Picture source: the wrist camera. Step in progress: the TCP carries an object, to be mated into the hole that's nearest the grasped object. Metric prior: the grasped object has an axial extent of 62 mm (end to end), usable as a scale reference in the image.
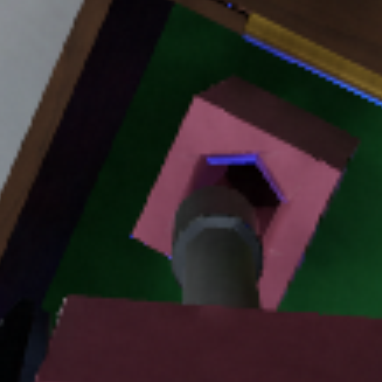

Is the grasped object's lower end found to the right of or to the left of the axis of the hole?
right
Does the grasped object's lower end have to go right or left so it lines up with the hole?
left
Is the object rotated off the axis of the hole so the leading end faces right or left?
left
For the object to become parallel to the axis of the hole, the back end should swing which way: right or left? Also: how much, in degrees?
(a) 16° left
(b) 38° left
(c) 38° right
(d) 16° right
a
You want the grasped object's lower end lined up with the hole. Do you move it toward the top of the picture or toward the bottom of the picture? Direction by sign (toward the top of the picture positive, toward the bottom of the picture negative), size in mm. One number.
-3.3
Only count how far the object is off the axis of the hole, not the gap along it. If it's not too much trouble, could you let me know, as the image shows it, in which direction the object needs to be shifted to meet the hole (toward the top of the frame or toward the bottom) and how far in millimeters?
Toward the bottom of the frame, 3.3 mm
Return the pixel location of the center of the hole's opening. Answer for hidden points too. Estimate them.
[233, 205]
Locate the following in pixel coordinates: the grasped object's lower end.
[215, 226]
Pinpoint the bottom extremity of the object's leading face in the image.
[215, 267]
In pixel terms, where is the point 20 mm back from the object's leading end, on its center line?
[218, 277]
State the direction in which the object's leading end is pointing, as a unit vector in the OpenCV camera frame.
[-0.02, -0.03, 1.00]
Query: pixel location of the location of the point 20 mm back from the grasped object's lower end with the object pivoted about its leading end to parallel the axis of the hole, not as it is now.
[171, 274]
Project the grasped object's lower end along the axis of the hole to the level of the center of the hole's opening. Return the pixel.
[252, 186]
